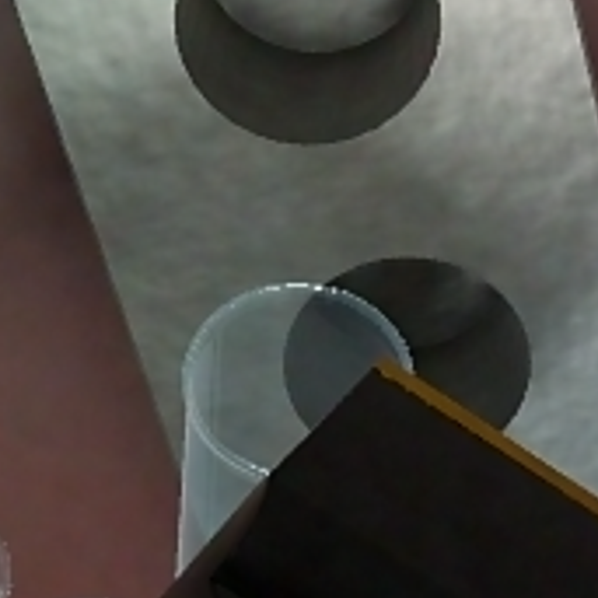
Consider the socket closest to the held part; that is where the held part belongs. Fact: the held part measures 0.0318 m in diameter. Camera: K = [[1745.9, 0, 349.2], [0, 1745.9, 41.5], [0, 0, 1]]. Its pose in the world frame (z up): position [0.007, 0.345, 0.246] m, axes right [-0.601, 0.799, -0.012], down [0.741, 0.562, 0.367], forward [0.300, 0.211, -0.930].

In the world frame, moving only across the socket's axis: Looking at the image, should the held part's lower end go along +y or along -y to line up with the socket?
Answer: +y
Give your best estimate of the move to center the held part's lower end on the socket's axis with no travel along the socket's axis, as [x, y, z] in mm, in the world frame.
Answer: [-9.6, 11.5, 0.0]
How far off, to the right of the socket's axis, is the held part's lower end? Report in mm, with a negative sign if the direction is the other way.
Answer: -15
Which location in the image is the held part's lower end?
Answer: [298, 382]
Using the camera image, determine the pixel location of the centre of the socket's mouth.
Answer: [406, 366]
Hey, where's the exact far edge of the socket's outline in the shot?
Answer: [403, 471]
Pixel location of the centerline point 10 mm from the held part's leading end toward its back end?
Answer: [295, 423]
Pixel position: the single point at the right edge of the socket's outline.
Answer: [531, 369]
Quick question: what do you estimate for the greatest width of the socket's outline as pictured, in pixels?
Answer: 248 px
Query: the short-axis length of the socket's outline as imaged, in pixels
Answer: 213 px
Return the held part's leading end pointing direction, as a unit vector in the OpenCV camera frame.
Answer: [0.01, -0.37, 0.93]
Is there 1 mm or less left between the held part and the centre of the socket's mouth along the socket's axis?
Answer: no
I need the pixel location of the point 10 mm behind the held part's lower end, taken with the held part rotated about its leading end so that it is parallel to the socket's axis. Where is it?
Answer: [295, 423]
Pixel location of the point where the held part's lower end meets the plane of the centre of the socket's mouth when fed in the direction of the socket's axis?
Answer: [299, 371]
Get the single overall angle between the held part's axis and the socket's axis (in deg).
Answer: 0°
